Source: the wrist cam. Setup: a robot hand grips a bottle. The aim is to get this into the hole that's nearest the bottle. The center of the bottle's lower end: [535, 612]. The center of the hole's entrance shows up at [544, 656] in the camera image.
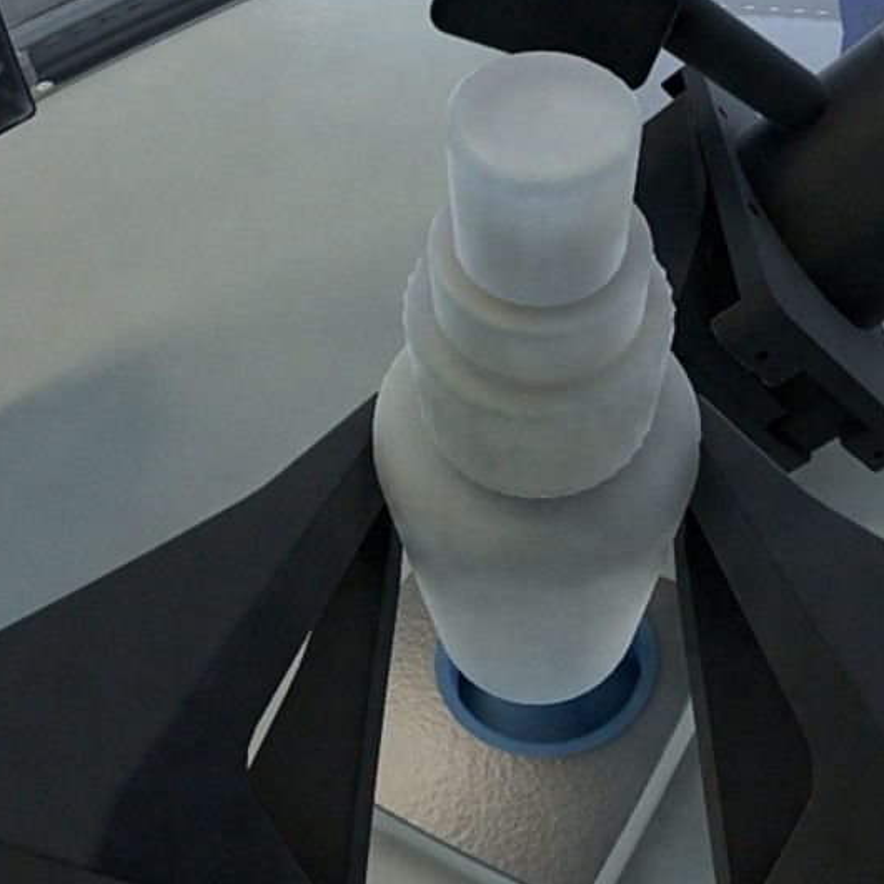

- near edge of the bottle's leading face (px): [552, 704]
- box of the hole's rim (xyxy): [448, 577, 641, 743]
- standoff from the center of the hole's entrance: 19.6 mm
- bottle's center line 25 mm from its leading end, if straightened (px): [522, 541]
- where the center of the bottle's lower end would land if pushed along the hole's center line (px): [544, 656]

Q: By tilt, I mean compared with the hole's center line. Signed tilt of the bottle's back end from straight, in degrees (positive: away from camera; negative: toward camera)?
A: -14°

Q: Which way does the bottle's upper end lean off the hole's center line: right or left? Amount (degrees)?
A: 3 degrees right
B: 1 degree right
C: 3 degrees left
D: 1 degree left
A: A
